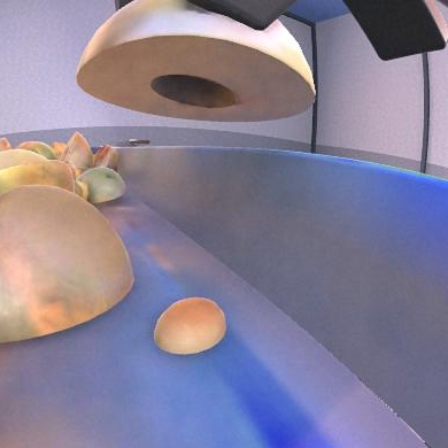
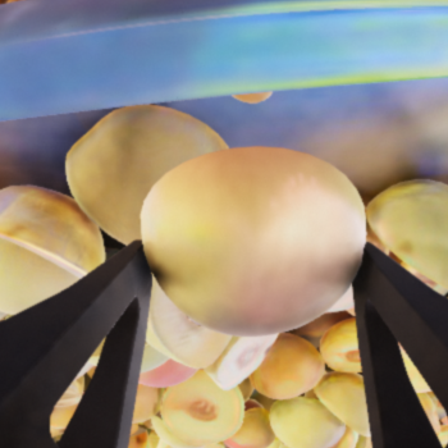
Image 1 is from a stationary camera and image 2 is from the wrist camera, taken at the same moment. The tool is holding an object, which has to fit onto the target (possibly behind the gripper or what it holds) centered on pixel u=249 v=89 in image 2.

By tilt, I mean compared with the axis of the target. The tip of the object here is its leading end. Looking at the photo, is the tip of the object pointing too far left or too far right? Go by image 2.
It's pointing too far right.

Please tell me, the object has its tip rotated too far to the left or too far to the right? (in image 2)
Too far to the right.

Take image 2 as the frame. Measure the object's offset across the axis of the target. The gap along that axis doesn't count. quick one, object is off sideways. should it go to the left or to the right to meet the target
to the right

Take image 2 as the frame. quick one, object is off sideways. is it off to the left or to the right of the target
to the left

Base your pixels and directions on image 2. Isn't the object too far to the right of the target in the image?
No

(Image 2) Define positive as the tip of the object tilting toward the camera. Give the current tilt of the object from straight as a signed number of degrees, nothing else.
-7

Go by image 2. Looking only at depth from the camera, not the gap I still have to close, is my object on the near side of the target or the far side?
It's on the near side.
